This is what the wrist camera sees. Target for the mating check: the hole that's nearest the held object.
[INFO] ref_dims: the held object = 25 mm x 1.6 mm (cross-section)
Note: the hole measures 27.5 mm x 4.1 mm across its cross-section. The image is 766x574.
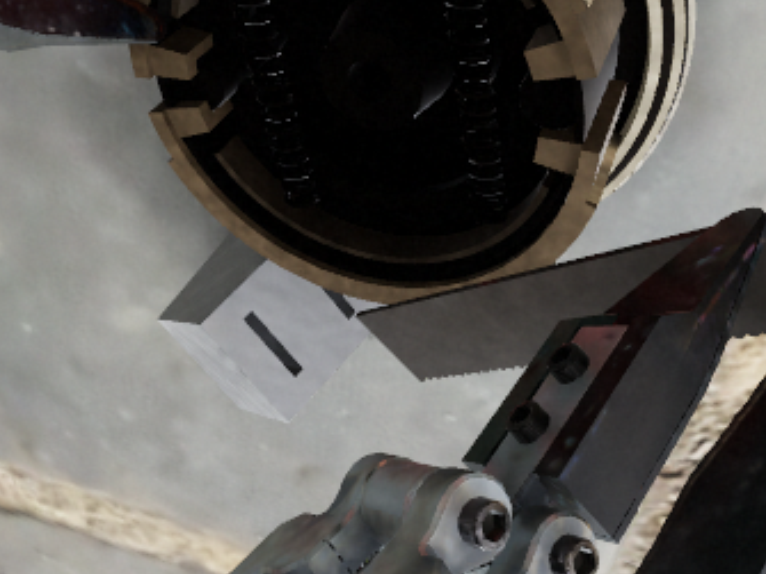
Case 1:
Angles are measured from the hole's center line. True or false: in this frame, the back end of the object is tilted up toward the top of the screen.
True

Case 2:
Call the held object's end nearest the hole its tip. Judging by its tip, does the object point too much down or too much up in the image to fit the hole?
down

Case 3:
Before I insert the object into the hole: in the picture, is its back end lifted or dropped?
Lifted

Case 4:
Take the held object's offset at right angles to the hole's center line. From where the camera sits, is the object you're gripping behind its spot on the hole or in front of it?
In front

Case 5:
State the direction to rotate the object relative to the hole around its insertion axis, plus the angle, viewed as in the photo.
clockwise, 4°

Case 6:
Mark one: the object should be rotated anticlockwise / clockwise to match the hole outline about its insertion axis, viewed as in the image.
clockwise

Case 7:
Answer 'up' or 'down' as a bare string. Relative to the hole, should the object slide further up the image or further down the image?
down

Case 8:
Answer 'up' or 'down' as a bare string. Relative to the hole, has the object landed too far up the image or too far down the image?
up

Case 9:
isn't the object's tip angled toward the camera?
yes

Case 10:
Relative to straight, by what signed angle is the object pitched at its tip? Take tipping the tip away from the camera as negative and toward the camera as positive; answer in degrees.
+4°

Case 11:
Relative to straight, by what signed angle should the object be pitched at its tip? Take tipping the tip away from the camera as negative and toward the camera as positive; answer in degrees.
-4°
